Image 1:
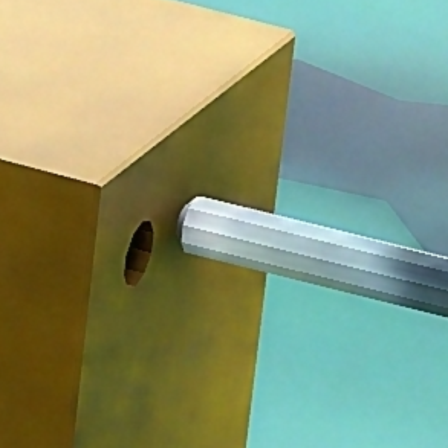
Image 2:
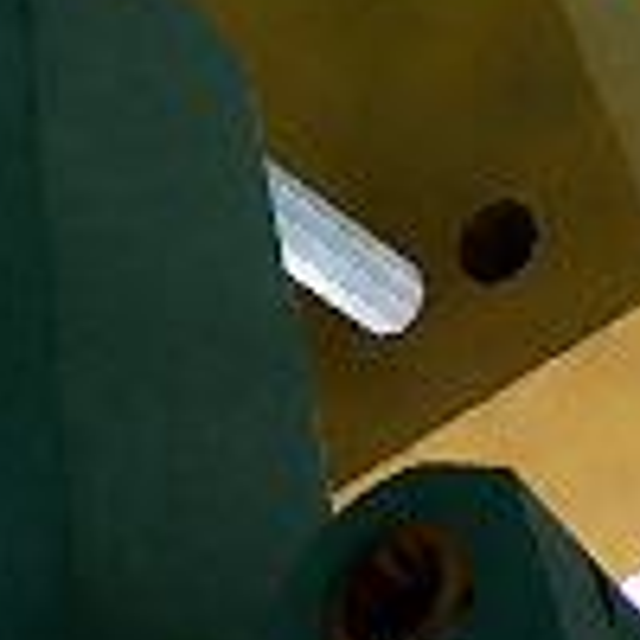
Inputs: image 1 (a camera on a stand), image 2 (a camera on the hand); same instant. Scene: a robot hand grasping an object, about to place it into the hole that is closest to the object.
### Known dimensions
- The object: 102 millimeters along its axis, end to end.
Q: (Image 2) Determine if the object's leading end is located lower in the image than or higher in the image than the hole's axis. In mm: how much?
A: lower, 7.6 mm
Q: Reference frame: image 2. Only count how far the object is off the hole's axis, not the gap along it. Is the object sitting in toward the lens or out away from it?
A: out
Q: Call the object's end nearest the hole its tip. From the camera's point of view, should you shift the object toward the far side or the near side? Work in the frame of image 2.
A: The near side
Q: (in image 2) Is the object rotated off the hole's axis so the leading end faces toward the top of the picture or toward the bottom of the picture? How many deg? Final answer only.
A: 0 degrees
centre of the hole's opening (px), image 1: [138, 254]
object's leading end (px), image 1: [183, 222]
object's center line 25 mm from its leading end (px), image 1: [431, 283]
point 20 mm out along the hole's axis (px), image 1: [339, 307]
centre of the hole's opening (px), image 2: [497, 242]
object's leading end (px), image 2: [398, 302]
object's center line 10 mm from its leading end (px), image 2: [322, 248]
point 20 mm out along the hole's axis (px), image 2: [342, 122]
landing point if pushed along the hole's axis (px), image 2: [404, 306]
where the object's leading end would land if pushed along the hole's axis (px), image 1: [175, 219]
